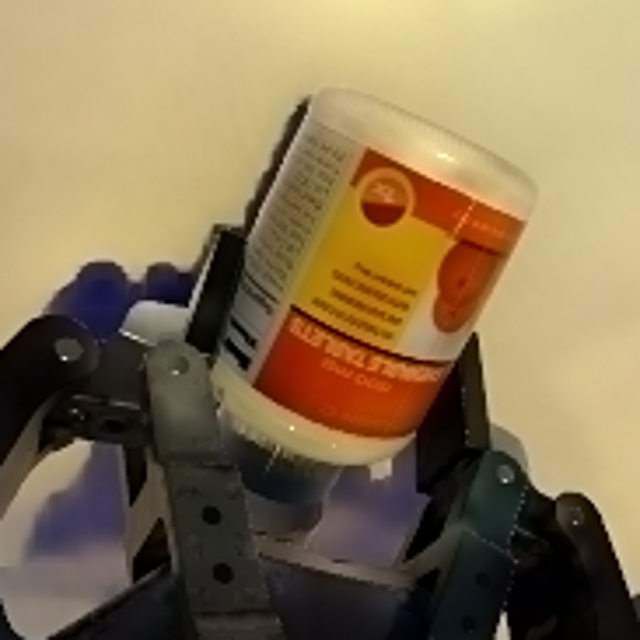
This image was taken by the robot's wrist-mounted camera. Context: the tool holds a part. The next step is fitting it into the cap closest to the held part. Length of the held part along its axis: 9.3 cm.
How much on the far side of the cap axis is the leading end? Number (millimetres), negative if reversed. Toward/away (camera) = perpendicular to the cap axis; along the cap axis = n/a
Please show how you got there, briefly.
Leading end at (269, 460), cap at (257, 488)
Gap along the axis ≈ 18.1 mm
Pushed straight in, it lands at (249, 508)
Its miss has a component of 21.5 px towards the camera
Scale that way ≈ 2.22 px/mm
Offset = 21.5 / 2.22 = 9.7 mm
So: -9.7

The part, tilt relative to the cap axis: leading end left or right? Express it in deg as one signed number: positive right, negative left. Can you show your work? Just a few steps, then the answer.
Leading end at (269, 460)
50 mm back along its center line: (354, 295)
If it were straight, that would be at (334, 293)
The difference has a component of 19.6 px right
At about 4.34 px/mm, that's 19.6 / 4.34 = 4.5 mm
Its tail end leans asin(4.5 / 50) = 5° that way, so its leading end points left
So: -5

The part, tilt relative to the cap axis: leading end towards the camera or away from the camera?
Towards
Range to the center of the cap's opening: 18.9 cm
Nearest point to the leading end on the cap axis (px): (276, 441)
